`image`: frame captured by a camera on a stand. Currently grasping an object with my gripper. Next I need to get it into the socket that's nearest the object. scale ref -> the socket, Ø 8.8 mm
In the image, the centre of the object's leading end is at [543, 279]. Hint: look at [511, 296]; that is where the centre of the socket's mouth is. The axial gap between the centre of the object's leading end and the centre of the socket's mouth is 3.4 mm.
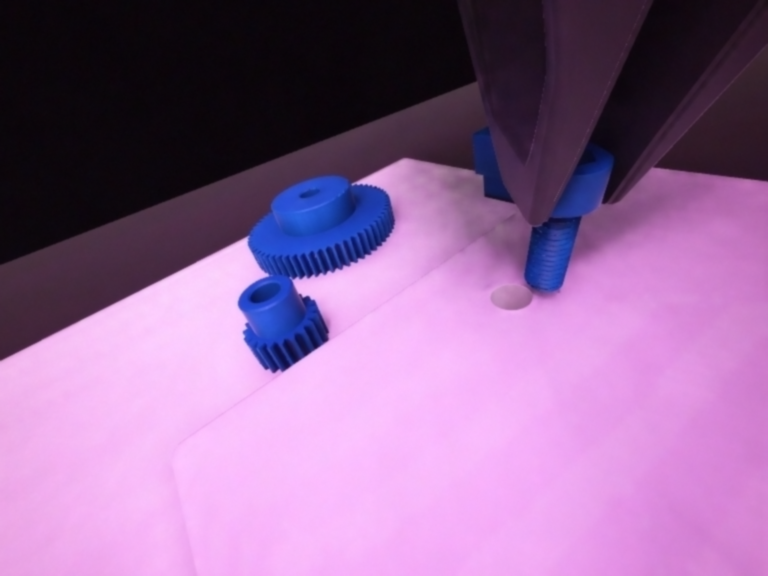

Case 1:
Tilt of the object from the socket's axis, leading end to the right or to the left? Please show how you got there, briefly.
Leading end at [543, 279]
20 mm back along its center line: [560, 199]
If it were straight, that would be at [547, 195]
The difference has a component of 12.8 px to the right
At about 6.03 px/mm, that's 12.8 / 6.03 = 2.1 mm
Its upper end leans asin(2.1 / 20) = 6° that way, so its leading end points to the left
Answer: Left

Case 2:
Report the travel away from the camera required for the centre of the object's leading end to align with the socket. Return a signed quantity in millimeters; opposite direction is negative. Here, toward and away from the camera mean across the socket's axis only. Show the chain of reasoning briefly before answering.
Leading end at [543, 279], socket at [511, 296]
Gap along the axis ≈ 3.4 mm
Pushed straight in, it lands at [542, 290]
Its miss has a component of 6.2 px further from the camera
Scale that way ≈ 2.86 px/mm
Offset = 6.2 / 2.86 = 2.2 mm
Answer: -2.2

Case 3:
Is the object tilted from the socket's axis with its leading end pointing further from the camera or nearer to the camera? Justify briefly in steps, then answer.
Leading end at [543, 279]
20 mm back along its center line: [560, 199]
If it were straight, that would be at [547, 195]
The difference has a component of 4.7 px nearer to the camera
At about 2.5 px/mm, that's 4.7 / 2.5 = 1.9 mm
Its upper end leans asin(1.9 / 20) = 5° that way, so its leading end points further from the camera
Answer: Further

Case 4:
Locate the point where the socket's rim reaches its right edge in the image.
[532, 296]

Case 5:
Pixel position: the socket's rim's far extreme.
[511, 283]

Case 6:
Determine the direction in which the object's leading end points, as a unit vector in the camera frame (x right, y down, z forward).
[0.15, 0.70, 0.70]
